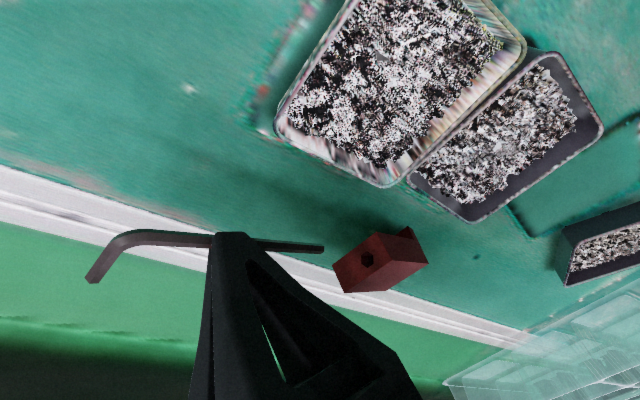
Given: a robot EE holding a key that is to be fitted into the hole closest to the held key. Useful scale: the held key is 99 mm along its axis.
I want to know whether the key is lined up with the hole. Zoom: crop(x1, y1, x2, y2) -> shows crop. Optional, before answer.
crop(250, 180, 390, 320)
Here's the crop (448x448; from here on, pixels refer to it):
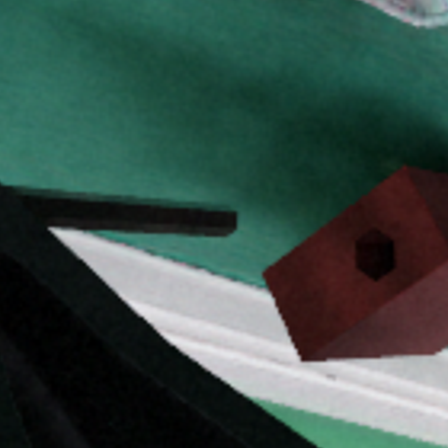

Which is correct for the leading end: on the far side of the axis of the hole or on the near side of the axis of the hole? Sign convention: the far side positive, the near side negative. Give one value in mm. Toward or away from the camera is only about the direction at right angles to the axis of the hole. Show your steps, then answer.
Leading end at (226, 221), hole at (375, 254)
Gap along the axis ≈ 32.5 mm
Pushed straight in, it lands at (335, 232)
Its miss has a component of 40.8 px to the far side
Scale that way ≈ 4.54 px/mm
Offset = 40.8 / 4.54 = 9.0 mm
Final answer: 9.0

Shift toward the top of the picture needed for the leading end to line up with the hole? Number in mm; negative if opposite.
-3.2

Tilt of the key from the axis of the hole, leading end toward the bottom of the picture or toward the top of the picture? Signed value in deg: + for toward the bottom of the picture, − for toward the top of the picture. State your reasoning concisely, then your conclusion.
Leading end at (226, 221)
30 mm back along its center line: (95, 212)
If it were straight, that would be at (95, 206)
The difference has a component of 5.4 px toward the bottom of the picture
At about 6.98 px/mm, that's 5.4 / 6.98 = 0.8 mm
Its back end leans asin(0.8 / 30) = 2° that way, so its leading end points toward the top of the picture
Final answer: -2
